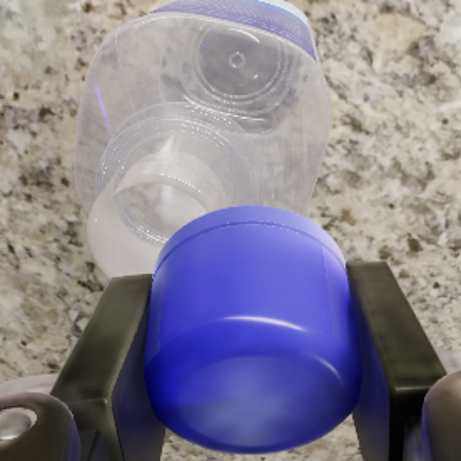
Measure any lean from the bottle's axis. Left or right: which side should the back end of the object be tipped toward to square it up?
Left
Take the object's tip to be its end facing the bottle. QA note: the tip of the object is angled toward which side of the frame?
Left
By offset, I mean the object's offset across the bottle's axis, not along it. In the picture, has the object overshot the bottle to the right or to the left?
It has overshot to the right.
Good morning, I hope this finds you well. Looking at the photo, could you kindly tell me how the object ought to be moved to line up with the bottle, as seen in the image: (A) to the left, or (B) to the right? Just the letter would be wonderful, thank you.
A
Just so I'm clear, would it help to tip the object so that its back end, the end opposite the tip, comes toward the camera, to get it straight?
Yes
